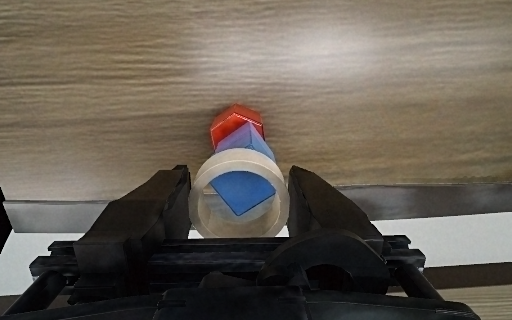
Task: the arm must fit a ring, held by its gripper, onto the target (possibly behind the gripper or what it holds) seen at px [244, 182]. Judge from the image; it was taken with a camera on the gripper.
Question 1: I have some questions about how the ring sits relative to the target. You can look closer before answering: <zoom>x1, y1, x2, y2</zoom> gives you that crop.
<zoom>120, 80, 300, 260</zoom>
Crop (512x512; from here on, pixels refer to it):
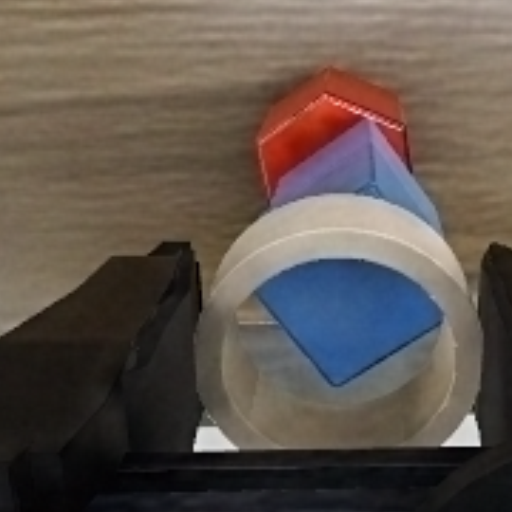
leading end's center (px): (340, 315)
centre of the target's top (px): (352, 292)
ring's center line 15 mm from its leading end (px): (339, 365)
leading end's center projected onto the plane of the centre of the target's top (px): (342, 279)
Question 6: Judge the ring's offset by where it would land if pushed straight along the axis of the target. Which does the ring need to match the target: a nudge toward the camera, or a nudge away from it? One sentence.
It needs a nudge away from the camera.
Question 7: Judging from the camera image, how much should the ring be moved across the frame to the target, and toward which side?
1.9 mm toward the right
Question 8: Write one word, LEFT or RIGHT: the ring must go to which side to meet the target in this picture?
RIGHT
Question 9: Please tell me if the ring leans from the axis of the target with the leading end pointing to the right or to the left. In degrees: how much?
left, 0.7°
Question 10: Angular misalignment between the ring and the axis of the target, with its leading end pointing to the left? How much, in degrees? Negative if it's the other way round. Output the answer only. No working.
+0.7
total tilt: 0.9°
